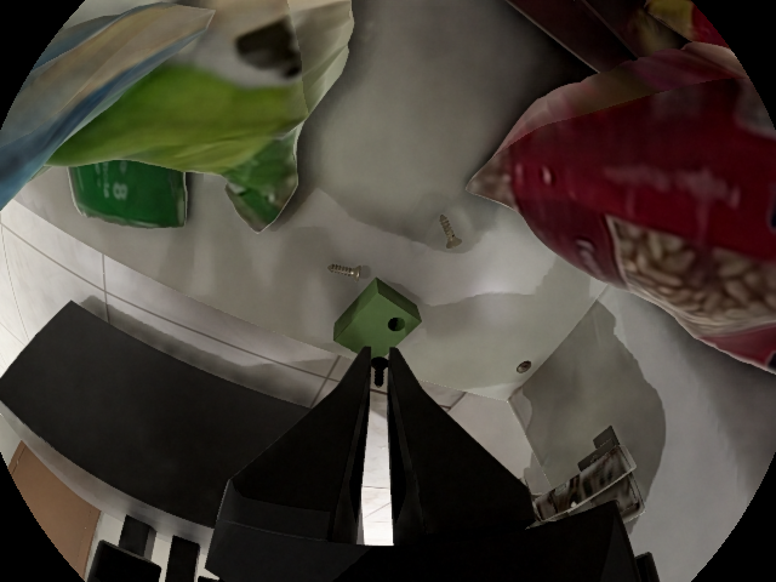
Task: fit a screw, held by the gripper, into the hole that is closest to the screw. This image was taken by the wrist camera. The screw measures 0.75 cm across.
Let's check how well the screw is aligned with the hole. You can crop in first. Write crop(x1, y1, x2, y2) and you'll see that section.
crop(310, 280, 440, 410)
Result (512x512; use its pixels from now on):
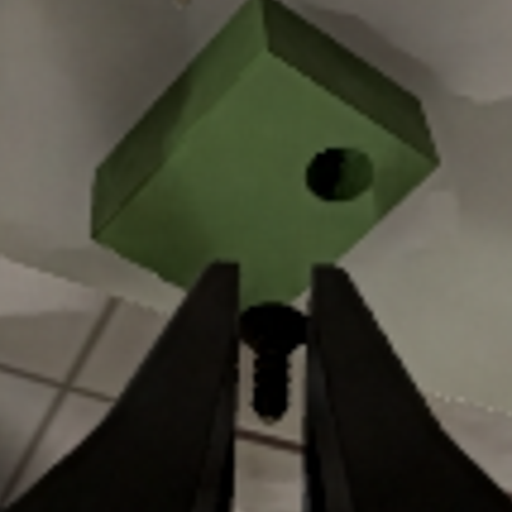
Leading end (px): (273, 324)
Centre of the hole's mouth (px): (339, 174)
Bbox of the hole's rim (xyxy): [304, 146, 375, 202]
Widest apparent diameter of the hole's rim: 71 px
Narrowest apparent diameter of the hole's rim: 55 px
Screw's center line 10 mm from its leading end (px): (270, 404)
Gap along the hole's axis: 24.9 mm
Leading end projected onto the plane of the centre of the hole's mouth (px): (256, 175)
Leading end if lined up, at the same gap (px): (370, 321)

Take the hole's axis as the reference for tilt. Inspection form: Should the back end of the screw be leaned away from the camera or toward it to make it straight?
The back end should be leaned 5° toward the camera.

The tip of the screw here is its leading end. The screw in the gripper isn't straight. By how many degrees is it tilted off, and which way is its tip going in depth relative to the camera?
5°, tip toward the camera

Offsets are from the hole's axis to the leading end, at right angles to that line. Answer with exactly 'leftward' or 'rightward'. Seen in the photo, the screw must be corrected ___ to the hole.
rightward

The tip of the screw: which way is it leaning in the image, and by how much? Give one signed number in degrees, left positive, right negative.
-7°
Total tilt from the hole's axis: 9°
